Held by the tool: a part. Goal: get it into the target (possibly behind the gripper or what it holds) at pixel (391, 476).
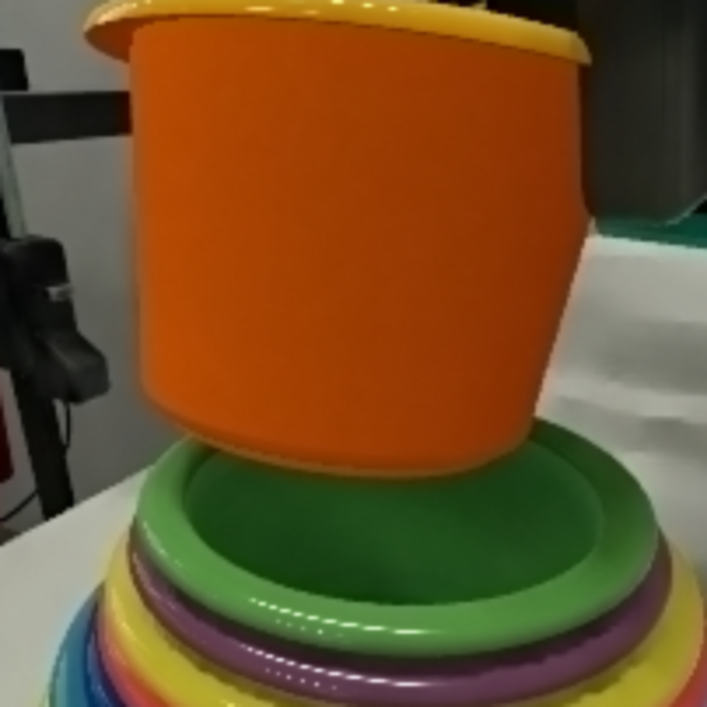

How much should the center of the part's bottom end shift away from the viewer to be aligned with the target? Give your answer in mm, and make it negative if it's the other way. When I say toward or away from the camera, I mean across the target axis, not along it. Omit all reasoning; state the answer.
-4.7
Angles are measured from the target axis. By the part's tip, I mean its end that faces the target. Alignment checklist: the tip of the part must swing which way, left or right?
right
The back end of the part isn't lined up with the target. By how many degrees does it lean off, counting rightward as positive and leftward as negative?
+6°
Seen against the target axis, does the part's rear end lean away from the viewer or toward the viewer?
Away
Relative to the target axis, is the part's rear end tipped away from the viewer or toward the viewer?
Away
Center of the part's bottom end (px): (334, 419)
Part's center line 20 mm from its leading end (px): (358, 225)
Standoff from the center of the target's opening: 4.5 mm
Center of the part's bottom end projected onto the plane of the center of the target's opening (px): (334, 456)
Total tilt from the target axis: 9°
